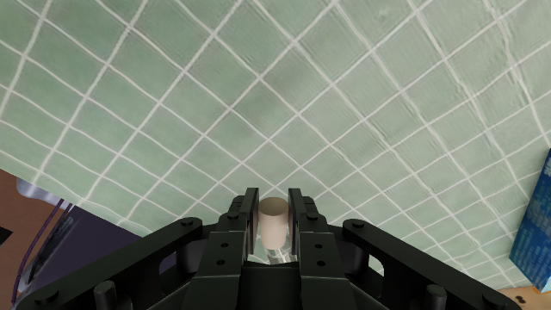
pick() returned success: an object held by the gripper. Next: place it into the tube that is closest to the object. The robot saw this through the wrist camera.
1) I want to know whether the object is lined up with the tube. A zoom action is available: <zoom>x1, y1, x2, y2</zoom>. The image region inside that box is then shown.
<zoom>240, 190, 340, 290</zoom>
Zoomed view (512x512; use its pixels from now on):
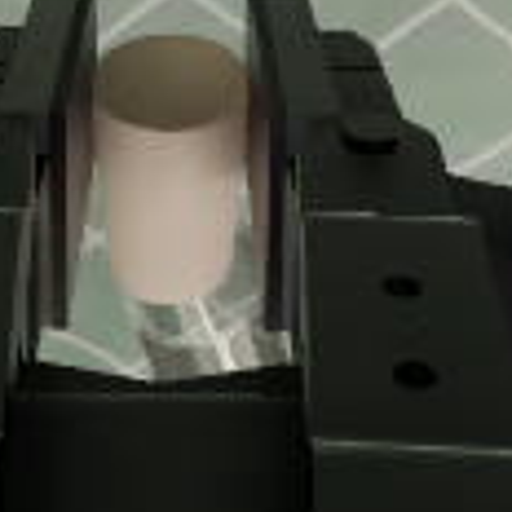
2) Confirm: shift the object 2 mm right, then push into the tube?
Not yet. Swing the object's rear end 16° left and 7° towards the camera, pivoting on its leading end. Then make that move, and slide it straight in.
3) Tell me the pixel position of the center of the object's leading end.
(169, 260)
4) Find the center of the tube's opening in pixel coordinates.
(193, 273)
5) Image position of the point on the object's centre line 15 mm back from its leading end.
(170, 165)
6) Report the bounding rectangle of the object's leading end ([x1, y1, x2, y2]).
[107, 217, 232, 307]
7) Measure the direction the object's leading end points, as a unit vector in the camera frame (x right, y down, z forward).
[-0.01, 0.90, 0.43]
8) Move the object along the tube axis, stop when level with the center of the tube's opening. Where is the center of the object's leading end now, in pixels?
(177, 279)
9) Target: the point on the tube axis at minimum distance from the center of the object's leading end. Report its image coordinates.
(186, 254)
